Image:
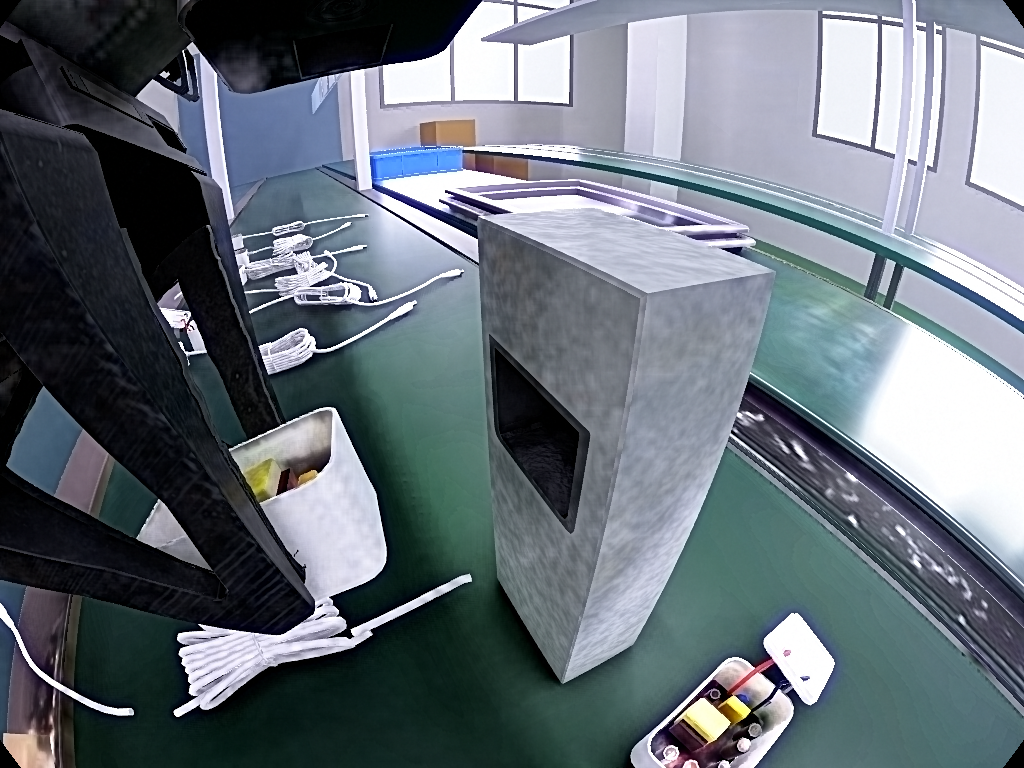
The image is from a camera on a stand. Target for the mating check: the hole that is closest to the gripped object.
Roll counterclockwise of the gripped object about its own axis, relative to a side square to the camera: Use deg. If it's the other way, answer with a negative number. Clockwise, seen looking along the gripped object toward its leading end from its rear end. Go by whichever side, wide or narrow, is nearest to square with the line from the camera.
-28.2
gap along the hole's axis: 38 mm
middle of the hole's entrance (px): [530, 433]
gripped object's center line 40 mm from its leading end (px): [207, 544]

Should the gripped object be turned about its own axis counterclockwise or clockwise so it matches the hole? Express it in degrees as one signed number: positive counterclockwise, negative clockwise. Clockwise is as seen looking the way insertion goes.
-13.8
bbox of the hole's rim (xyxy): [494, 347, 579, 525]

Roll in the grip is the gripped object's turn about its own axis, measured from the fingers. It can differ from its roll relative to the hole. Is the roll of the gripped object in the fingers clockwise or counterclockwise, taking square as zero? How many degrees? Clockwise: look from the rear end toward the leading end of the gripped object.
counterclockwise, 3.3°

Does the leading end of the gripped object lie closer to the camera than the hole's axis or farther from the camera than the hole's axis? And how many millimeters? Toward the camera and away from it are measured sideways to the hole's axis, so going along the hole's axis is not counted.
closer, 1 mm

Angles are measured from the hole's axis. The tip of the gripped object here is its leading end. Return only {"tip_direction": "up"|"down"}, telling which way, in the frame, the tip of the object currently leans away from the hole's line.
{"tip_direction": "up"}

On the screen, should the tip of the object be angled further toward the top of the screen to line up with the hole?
No
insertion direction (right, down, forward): [0.89, -0.25, 0.37]

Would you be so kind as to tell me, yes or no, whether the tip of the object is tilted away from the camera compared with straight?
No

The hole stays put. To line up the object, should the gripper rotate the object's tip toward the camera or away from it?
Rotate the tip 8.6° away from the camera.
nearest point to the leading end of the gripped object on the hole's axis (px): [364, 485]
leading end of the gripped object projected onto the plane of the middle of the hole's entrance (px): [530, 426]
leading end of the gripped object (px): [362, 479]
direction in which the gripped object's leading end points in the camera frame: [0.89, -0.39, 0.24]
